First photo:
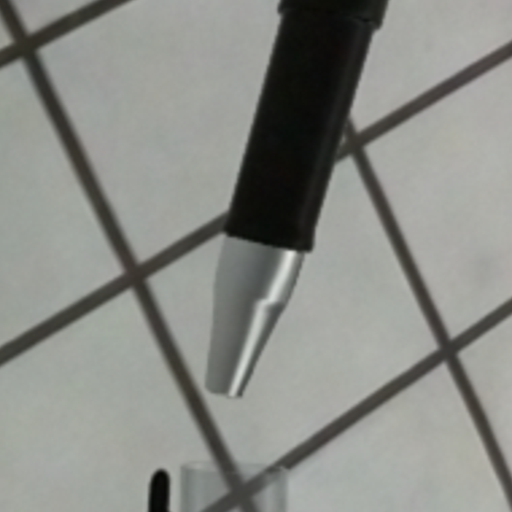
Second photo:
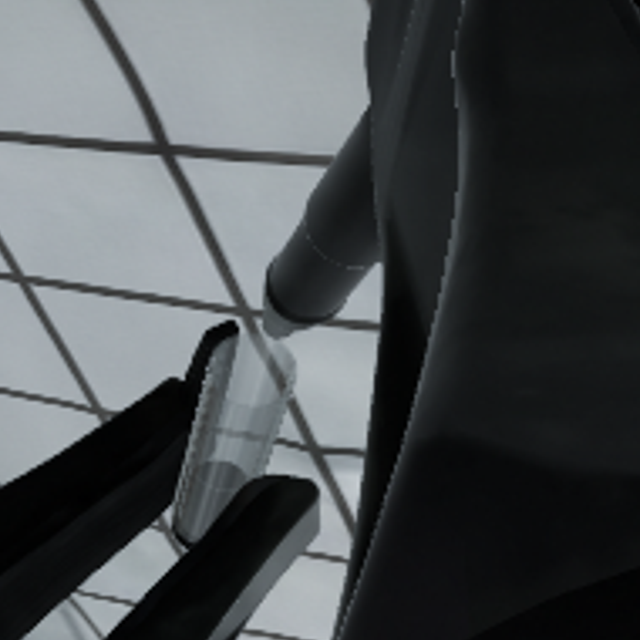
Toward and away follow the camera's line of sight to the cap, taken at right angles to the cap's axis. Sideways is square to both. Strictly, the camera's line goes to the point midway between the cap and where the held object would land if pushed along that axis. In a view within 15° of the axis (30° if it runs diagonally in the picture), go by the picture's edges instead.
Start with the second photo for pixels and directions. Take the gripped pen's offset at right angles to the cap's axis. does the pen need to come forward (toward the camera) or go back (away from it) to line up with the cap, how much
forward, 2.4 mm

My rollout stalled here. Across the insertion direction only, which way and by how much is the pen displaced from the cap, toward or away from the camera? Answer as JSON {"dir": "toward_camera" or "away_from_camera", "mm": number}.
{"dir": "away_from_camera", "mm": 2.4}

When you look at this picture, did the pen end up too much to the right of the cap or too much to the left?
right

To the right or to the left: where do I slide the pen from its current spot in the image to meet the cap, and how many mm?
To the left, 1.1 mm

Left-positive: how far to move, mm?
1.1 mm

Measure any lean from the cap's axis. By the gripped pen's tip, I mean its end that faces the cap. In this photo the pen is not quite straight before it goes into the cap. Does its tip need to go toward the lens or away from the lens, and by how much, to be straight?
Toward the lens, 14°

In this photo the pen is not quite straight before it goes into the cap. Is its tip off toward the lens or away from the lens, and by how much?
Away from the lens, 14°

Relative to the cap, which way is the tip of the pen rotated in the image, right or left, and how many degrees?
Left, 6 degrees
